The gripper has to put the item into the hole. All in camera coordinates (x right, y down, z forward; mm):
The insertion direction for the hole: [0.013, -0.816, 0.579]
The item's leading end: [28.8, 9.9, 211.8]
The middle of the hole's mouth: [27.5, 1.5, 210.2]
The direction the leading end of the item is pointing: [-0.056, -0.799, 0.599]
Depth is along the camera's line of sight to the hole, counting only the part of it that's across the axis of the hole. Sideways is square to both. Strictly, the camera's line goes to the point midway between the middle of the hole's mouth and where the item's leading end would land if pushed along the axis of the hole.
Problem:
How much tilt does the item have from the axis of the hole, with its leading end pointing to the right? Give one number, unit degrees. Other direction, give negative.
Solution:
-4
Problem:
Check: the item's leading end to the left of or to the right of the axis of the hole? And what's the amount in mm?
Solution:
right, 0.4 mm
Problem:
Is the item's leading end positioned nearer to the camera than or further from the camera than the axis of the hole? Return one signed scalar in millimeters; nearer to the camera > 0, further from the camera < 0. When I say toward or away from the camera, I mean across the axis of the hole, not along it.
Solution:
-6.3
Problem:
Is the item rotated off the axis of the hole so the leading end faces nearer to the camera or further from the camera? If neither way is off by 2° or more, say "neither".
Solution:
neither
